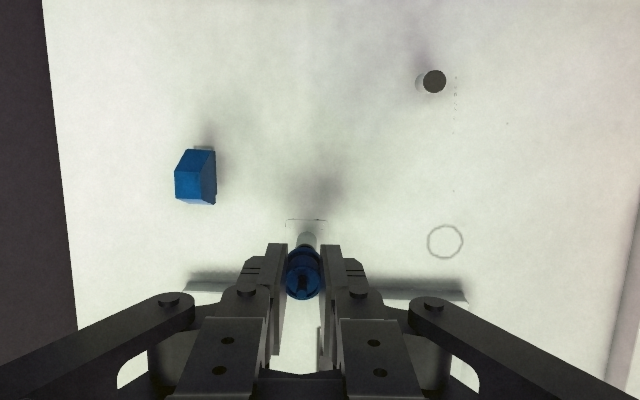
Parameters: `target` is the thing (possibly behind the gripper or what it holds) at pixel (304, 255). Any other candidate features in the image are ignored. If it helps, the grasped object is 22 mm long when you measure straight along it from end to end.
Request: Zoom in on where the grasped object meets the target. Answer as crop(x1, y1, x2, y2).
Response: crop(260, 230, 360, 330)
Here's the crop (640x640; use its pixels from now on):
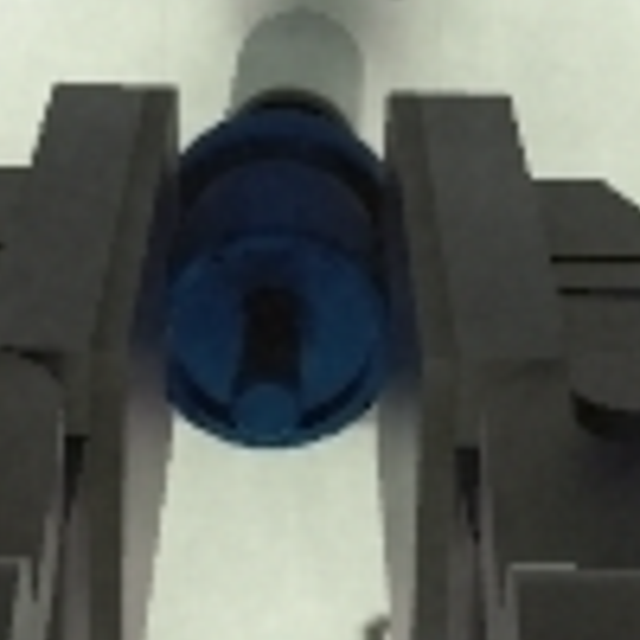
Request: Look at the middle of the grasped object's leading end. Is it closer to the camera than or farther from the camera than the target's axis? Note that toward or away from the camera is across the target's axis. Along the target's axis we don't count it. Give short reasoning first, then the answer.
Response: Leading end at (280, 215), target at (287, 162)
Gap along the axis ≈ 1.5 mm
Pushed straight on, it lands at (282, 205)
Its miss has a component of 42.8 px farther from the camera
Scale that way ≈ 16.07 px/mm
Offset = 42.8 / 16.07 = 2.7 mm
Answer: Farther
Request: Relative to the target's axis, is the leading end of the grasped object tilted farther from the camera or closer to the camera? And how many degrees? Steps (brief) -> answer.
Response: Leading end at (280, 215)
20 mm back along its center line: (273, 385)
If it were straight, that would be at (252, 358)
The difference has a component of 22.8 px farther from the camera
At about 18.05 px/mm, that's 22.8 / 18.05 = 1.3 mm
Its rear end leans asin(1.3 / 20) = 4° that way, so its leading end points closer to the camera
Answer: 4° closer
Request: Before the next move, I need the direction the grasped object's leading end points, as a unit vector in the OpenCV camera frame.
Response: [-0.02, -0.30, 0.95]
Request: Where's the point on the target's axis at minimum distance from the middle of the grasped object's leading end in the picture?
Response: (285, 172)
